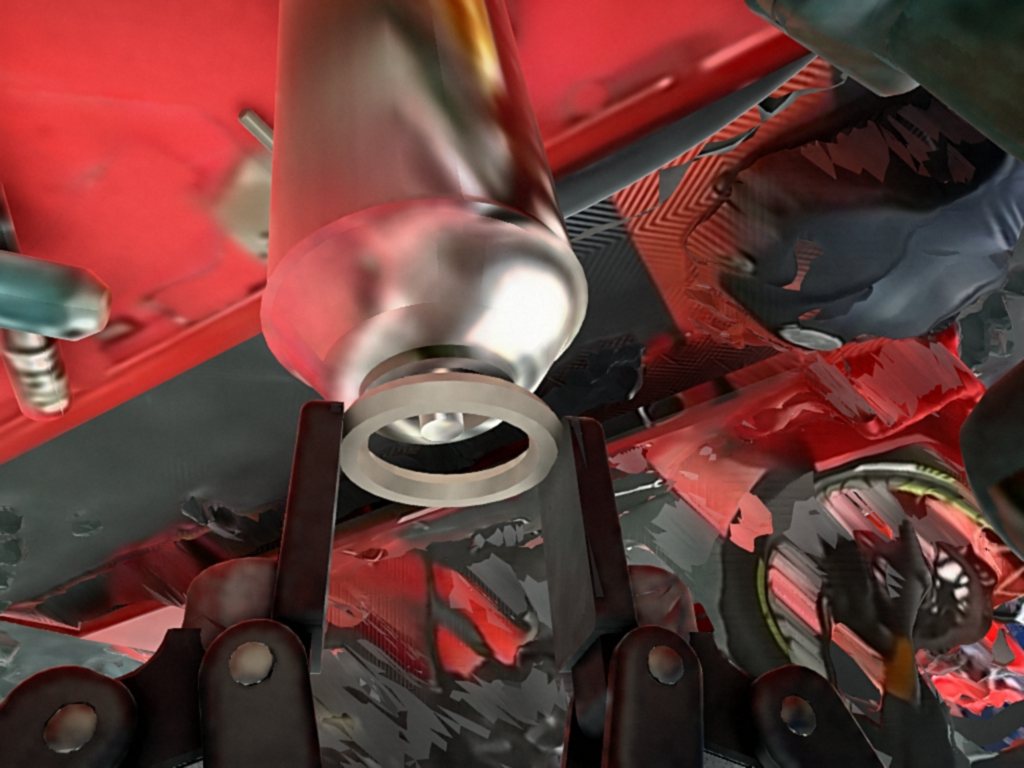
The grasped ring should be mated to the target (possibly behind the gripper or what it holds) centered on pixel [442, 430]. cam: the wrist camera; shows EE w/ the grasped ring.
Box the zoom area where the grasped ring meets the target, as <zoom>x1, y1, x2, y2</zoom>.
<zoom>330, 260, 620, 550</zoom>
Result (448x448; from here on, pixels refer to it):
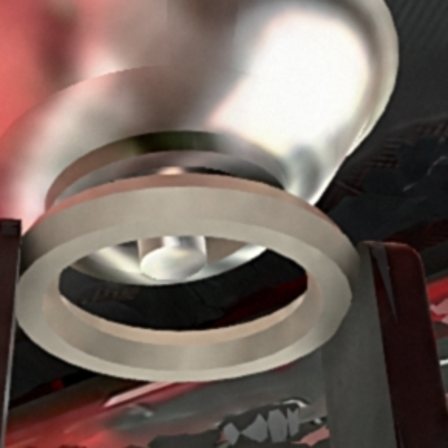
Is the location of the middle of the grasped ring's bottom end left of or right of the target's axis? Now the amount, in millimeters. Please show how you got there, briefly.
Leading end at (184, 268), target at (173, 263)
Gap along the axis ≈ 2.7 mm
Pushed straight on, it lands at (181, 248)
Its miss has a component of 9.6 px right
Scale that way ≈ 8.44 px/mm
Offset = 9.6 / 8.44 = 1.1 mm
Final answer: Right, 1.1 mm
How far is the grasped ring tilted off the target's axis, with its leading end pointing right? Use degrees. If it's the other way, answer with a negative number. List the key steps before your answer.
Leading end at (184, 268)
10 mm back along its center line: (184, 345)
If it were straight, that would be at (193, 345)
The difference has a component of 9.0 px left
At about 9.0 px/mm, that's 9.0 / 9.0 = 1.0 mm
Its rear end leans asin(1.0 / 10) = 6° that way, so its leading end points right
Final answer: +6
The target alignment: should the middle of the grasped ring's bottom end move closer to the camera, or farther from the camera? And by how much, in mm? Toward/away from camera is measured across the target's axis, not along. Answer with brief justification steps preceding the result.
Leading end at (184, 268), target at (173, 263)
Gap along the axis ≈ 2.7 mm
Pushed straight on, it lands at (181, 248)
Its miss has a component of 13.6 px closer to the camera
Scale that way ≈ 4.31 px/mm
Offset = 13.6 / 4.31 = 3.2 mm
Final answer: Farther, 3.2 mm
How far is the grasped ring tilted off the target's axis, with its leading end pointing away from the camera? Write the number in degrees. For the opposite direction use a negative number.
+1
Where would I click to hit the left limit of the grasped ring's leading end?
(11, 274)
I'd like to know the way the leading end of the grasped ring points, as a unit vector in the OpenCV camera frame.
[-0.05, -0.82, 0.57]
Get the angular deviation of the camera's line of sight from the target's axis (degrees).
59 degrees
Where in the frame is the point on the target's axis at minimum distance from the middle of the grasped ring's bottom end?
(176, 282)
